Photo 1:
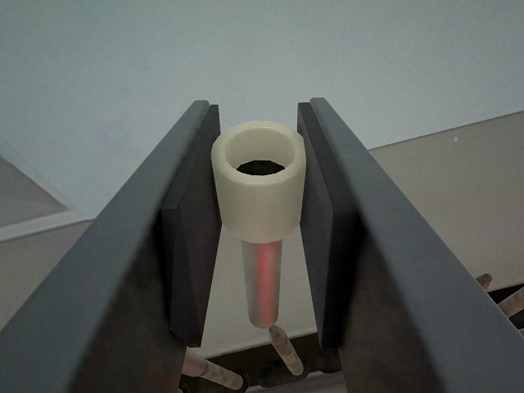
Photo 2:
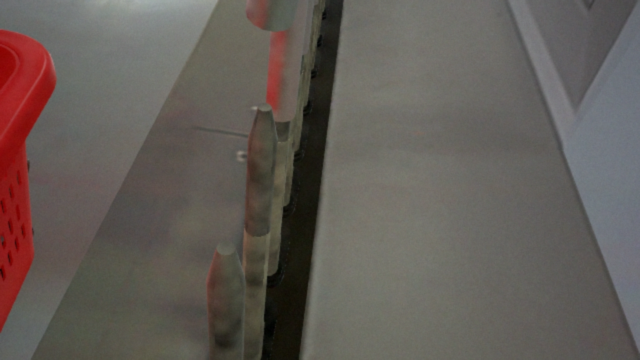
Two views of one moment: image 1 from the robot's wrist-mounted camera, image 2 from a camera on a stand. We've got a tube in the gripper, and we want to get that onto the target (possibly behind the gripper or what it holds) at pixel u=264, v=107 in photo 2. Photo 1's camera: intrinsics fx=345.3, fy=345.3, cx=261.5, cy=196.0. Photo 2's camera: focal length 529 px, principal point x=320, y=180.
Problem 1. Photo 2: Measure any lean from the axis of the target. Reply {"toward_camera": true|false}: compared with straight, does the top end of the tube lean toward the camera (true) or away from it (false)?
{"toward_camera": true}

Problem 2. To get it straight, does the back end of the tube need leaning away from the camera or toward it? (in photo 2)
Away from the camera

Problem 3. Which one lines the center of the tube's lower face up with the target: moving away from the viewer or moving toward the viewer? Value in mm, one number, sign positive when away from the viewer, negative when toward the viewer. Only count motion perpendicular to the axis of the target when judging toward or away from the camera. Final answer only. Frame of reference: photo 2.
0

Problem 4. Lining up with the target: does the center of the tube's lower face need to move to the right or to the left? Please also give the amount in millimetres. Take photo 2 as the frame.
0 mm

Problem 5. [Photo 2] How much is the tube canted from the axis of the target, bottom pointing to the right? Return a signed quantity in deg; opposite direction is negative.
-6

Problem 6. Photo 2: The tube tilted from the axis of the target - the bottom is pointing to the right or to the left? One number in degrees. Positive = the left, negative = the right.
6
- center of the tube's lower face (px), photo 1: x=263, y=313
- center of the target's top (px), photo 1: x=272, y=329
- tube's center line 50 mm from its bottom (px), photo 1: x=261, y=243
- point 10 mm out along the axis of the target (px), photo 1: x=269, y=324
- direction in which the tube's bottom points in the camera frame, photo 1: [0.01, 0.67, 0.74]
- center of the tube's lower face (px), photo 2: x=270, y=15
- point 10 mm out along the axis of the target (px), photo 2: x=266, y=77
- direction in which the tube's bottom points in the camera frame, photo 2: [-0.23, 0.56, 0.80]
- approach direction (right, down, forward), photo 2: [-0.12, 0.71, 0.69]
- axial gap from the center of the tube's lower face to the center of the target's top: 28 mm
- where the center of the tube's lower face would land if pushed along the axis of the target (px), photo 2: x=264, y=106
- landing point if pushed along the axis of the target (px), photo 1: x=272, y=329
